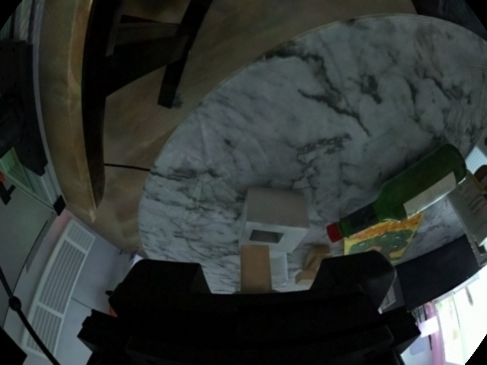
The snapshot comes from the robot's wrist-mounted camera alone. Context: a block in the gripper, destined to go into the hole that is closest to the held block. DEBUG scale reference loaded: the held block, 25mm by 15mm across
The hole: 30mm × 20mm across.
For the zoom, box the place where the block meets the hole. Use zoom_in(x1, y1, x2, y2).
zoom_in(210, 210, 310, 310)
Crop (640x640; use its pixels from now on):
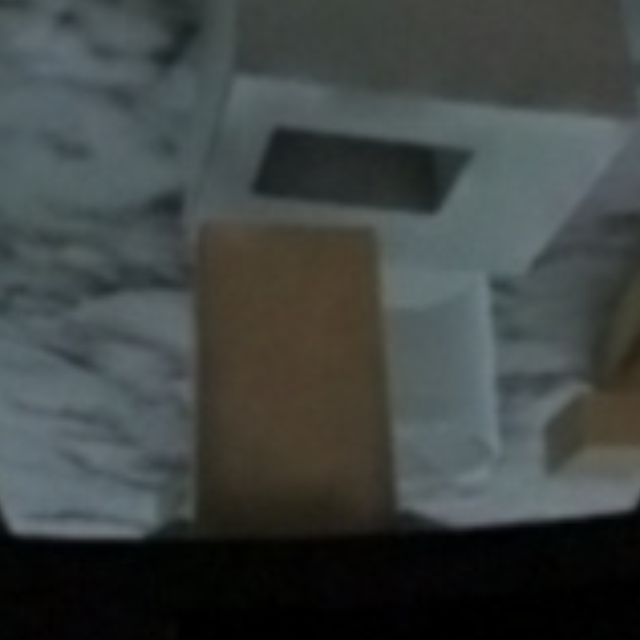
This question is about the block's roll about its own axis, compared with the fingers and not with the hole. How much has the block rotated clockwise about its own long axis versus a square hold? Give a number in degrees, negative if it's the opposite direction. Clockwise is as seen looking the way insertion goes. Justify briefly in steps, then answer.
Across its leading end, its midline runs from [196, 244] to [369, 250]
Square in the fingers, that would run from [196, 250] to [370, 245]
So it's rolled about 7° clockwise
Answer: 7
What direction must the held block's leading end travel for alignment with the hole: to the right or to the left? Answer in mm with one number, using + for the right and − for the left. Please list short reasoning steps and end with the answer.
Leading end at [283, 248], hole at [359, 173]
Gap along the axis ≈ 12.6 mm
Pushed straight in, it lands at [286, 174]
Its miss has a component of 73.8 px to the left
Scale that way ≈ 6.7 px/mm
Offset = 73.8 / 6.7 = 11.0 mm
Answer: 11.0
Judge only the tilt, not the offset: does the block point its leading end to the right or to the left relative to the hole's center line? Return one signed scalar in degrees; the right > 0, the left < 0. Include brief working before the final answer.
Leading end at [283, 248]
30 mm back along its center line: [288, 440]
If it were straight, that would be at [276, 443]
The difference has a component of 12.3 px to the right
At about 7.62 px/mm, that's 12.3 / 7.62 = 1.6 mm
Its back end leans asin(1.6 / 30) = 3° that way, so its leading end points to the left
Answer: -3
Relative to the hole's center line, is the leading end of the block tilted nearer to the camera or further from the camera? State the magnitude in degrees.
2° further
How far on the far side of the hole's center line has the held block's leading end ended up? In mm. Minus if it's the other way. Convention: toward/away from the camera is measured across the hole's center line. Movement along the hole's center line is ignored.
0.4
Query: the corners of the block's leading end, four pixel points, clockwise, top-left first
[200, 218], [378, 224], [360, 275], [193, 269]
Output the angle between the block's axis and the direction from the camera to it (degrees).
60
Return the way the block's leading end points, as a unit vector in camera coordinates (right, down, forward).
[0.01, -0.65, 0.76]
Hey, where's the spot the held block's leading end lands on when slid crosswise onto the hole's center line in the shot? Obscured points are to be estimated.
[360, 247]
